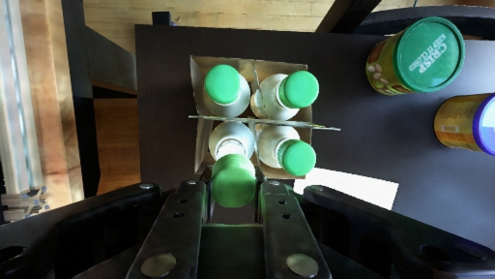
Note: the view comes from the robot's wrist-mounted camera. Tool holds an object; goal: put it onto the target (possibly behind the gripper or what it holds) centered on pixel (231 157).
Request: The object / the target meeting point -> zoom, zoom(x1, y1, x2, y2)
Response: zoom(180, 110, 280, 210)
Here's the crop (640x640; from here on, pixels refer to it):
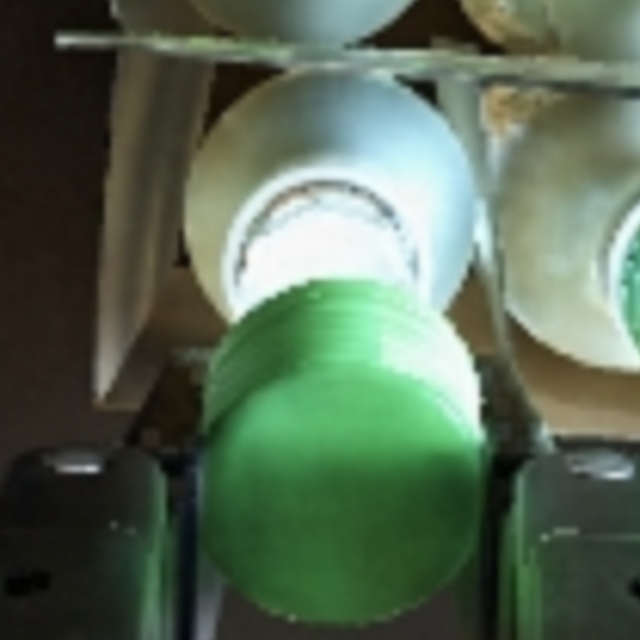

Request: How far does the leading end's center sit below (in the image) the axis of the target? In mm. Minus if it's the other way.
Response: 5

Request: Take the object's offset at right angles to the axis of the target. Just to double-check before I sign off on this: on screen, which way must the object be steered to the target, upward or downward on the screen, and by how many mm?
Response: Upward, 5 mm

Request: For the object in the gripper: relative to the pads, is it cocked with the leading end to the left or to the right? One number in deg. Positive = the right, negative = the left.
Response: 0

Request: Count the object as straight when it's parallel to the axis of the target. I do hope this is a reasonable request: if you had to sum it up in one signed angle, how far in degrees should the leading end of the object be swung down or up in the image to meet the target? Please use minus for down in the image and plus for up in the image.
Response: -12°

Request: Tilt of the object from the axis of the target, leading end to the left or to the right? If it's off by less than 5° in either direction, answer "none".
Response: none
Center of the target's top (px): (326, 299)
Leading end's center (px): (342, 403)
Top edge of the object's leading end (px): (340, 275)
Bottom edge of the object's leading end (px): (343, 523)
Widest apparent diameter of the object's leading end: 273 px
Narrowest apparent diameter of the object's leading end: 246 px
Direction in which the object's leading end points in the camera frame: [-0.05, -0.31, 0.95]
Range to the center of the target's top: 14.9 cm

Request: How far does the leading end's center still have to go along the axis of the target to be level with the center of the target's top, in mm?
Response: Can't tell exactly from nearly end-on: roughly 11 to 27 mm. A side view would help.
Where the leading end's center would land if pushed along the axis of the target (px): (342, 346)
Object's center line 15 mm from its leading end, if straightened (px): (342, 453)
